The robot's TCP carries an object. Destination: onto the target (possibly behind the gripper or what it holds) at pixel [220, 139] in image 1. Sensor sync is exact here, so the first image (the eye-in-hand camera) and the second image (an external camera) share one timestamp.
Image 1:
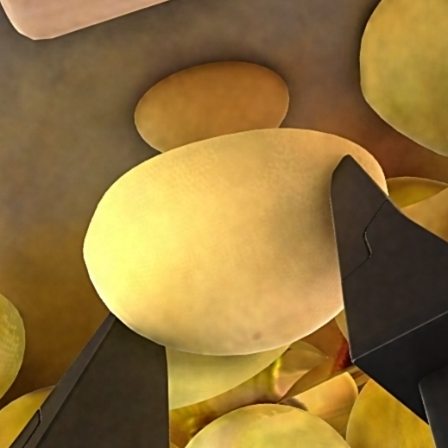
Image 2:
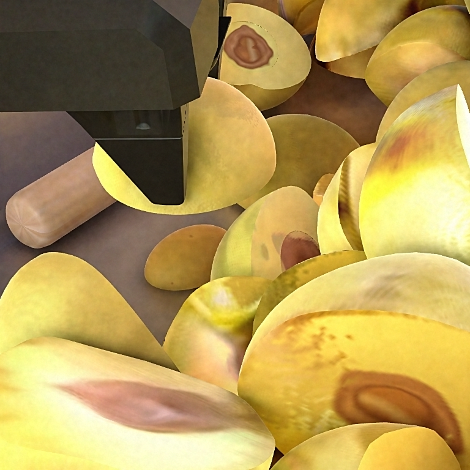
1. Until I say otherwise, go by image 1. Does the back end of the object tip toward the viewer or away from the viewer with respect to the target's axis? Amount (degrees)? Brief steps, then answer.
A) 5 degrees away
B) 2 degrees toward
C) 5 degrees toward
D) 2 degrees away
Leading end at x=236, y=225
20 mm back along its center line: x=256, y=297
If it were straight, that would be at x=255, y=292
The difference has a component of 5.4 px away from the viewer
At about 2.87 px/mm, that's 5.4 / 2.87 = 1.9 mm
Its back end leans asin(1.9 / 20) = 5° that way, so its leading end points toward the viewer
=> A
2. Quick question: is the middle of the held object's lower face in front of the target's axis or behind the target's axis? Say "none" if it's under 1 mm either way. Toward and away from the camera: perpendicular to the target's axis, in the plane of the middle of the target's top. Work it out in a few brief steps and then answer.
Image 1: leading end at x=236, y=225, target at x=220, y=139
Image 2: leading end at x=186, y=161, target at x=193, y=235
Let g be the gap along the axis, d the offset away from image 1's camera, and s the offset to the right in image 1
s ≈ -2.3 mm
In image 1 it looks 19.7 mm out along the axis: 0.66 g + 0.75 d + 0.01 s = 19.7
In image 2 it looks 26.4 mm out along the axis: 0.82 g - 0.34 d + 0.45 s = 26.4
Solving: g = 32.5 mm, d = -2.3 mm
=> In front
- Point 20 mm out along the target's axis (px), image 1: x=236, y=192
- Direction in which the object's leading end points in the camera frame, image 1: [-0.22, -0.78, 0.58]
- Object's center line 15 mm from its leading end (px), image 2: x=189, y=126
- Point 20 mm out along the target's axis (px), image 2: x=194, y=190
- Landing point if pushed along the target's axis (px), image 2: x=185, y=236
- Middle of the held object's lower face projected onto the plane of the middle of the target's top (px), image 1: x=210, y=135
